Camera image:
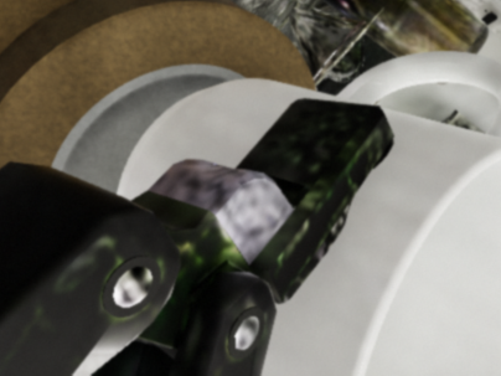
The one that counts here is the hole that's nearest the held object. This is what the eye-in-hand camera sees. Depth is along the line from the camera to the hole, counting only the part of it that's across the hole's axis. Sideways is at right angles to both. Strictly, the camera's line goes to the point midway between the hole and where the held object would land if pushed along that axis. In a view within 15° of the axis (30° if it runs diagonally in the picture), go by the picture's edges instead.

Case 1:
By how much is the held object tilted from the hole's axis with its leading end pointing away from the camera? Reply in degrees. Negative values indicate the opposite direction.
+6
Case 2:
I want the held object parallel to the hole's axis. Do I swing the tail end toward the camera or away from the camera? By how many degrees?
Away, 6 degrees
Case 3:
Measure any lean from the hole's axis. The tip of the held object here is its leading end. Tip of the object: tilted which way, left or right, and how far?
11° to the left
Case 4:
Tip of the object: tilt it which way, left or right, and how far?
11° to the right
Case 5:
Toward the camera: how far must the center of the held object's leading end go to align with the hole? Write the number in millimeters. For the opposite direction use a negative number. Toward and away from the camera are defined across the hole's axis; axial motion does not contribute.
-2
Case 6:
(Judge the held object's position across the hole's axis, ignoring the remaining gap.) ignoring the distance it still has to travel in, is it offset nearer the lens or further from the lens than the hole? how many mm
nearer the lens, 2 mm
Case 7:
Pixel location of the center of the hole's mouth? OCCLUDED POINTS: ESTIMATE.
(177,177)
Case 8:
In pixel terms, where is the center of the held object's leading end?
(215,187)
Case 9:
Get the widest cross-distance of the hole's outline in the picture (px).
236 px
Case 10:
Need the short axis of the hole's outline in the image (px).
173 px
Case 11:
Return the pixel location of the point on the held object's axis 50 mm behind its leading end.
(326,253)
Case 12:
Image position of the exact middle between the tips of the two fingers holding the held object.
(414,219)
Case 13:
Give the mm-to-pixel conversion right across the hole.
3.0
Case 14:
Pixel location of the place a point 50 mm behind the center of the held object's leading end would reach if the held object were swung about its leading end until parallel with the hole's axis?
(307,294)
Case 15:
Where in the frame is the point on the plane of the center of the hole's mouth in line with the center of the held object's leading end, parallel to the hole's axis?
(192,160)
